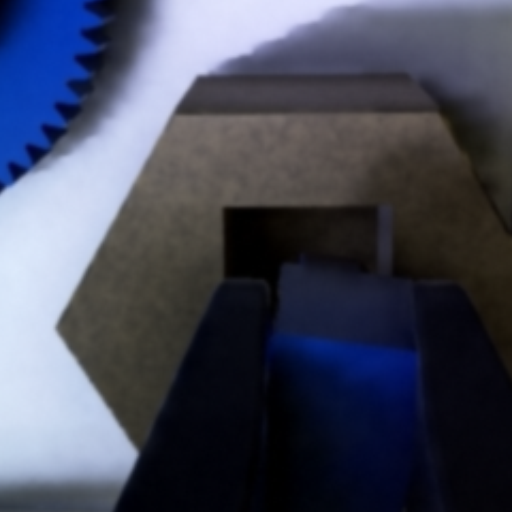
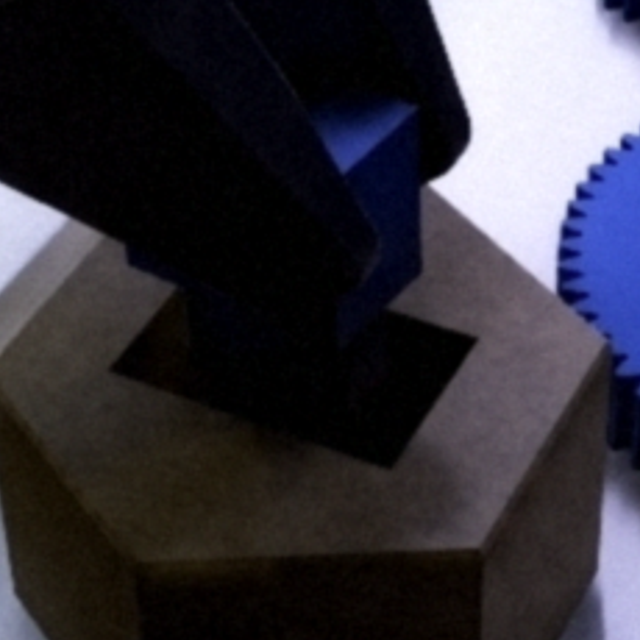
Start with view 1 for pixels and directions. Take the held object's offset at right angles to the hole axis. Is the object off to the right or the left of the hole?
It's off to the right.

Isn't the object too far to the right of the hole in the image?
Yes

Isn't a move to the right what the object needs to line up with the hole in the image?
No

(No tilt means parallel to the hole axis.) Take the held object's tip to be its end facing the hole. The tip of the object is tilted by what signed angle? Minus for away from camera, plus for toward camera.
+2°

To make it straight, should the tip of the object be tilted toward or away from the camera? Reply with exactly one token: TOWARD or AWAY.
AWAY

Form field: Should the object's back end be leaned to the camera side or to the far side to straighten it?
The back end should be leaned 2° to the camera side.

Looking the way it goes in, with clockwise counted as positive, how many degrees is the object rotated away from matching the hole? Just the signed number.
+8

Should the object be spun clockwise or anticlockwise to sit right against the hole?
anticlockwise

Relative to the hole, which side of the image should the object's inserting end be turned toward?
Left

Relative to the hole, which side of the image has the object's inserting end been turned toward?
Right
